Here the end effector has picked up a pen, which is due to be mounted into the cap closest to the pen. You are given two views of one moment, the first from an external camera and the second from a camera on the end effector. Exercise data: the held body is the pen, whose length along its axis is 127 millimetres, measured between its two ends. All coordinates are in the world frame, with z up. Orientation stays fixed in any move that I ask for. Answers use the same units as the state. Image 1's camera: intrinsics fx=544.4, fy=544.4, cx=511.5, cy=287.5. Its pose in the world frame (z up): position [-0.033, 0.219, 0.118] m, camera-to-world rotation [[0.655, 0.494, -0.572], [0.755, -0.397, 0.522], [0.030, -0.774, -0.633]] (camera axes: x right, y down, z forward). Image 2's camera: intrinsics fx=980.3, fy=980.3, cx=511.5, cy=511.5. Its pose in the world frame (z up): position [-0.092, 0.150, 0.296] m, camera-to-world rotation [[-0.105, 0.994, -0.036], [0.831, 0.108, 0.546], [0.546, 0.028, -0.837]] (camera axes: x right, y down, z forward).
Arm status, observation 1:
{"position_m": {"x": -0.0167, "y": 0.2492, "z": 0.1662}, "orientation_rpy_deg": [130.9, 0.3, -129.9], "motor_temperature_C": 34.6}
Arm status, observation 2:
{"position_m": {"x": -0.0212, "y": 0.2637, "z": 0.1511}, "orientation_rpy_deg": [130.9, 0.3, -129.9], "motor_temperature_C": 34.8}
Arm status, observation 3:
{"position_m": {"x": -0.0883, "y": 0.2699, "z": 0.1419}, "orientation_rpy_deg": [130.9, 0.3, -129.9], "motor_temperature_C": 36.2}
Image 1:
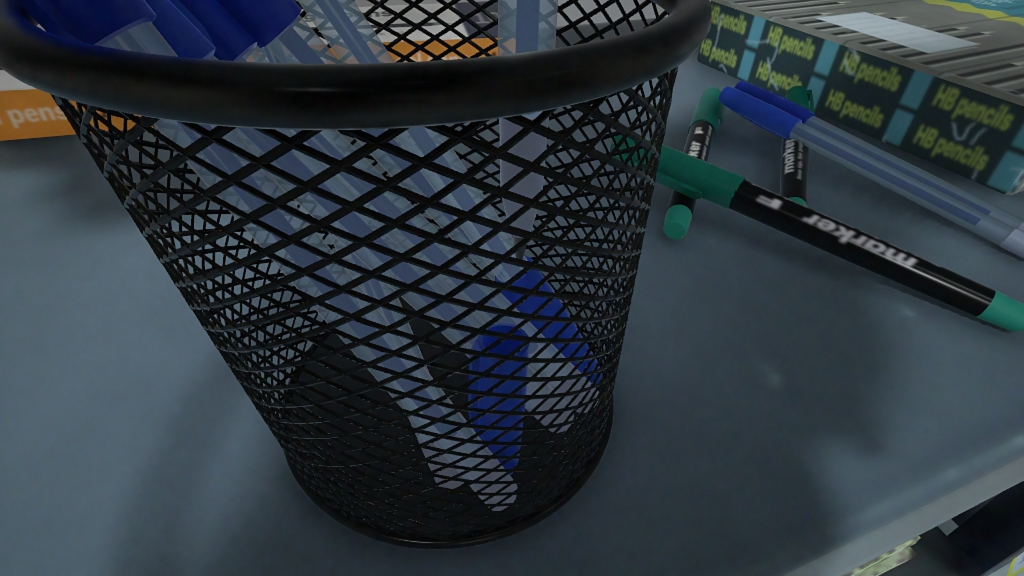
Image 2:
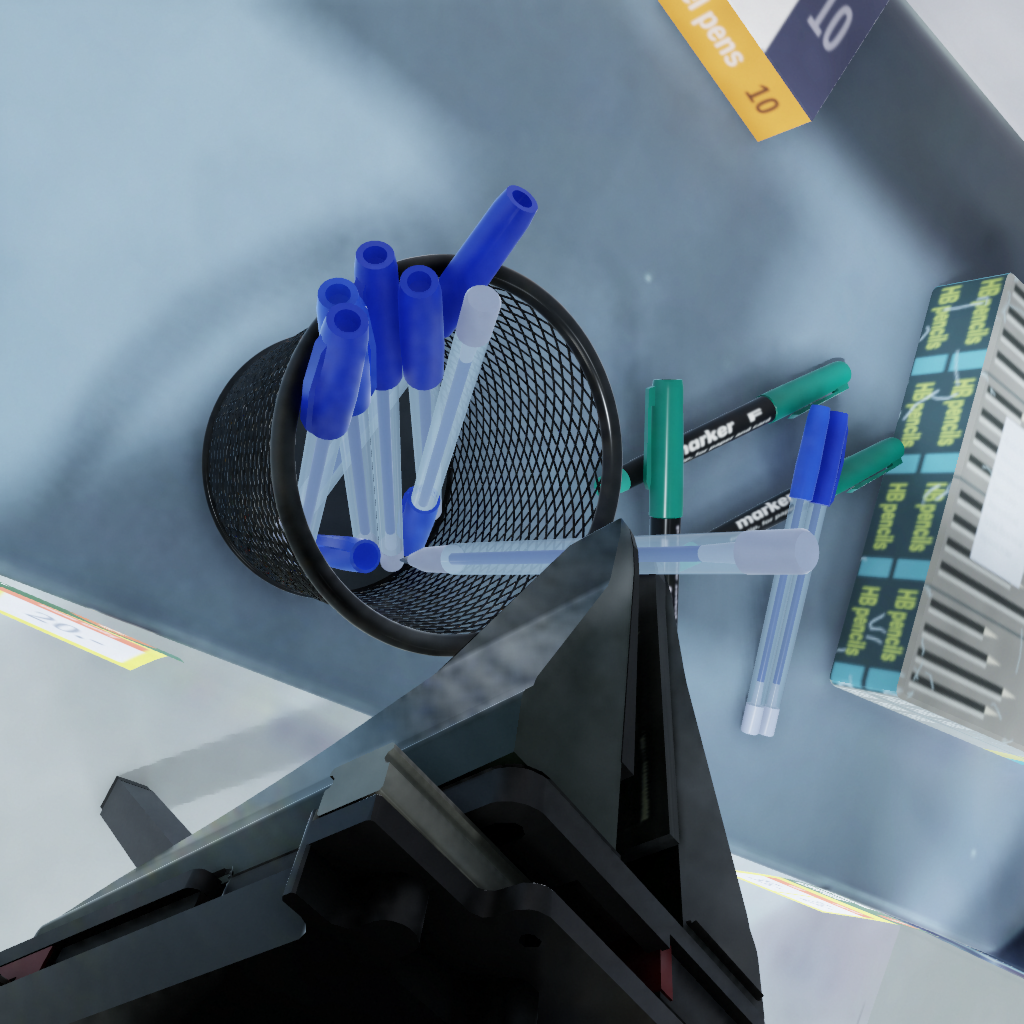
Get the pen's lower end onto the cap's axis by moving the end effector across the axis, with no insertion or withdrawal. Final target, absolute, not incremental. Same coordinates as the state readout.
{"x": -0.0881, "y": 0.2667, "z": 0.1419}
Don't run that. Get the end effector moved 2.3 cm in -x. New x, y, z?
{"x": -0.1113, "y": 0.2699, "z": 0.1419}
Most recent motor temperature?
36.2 C
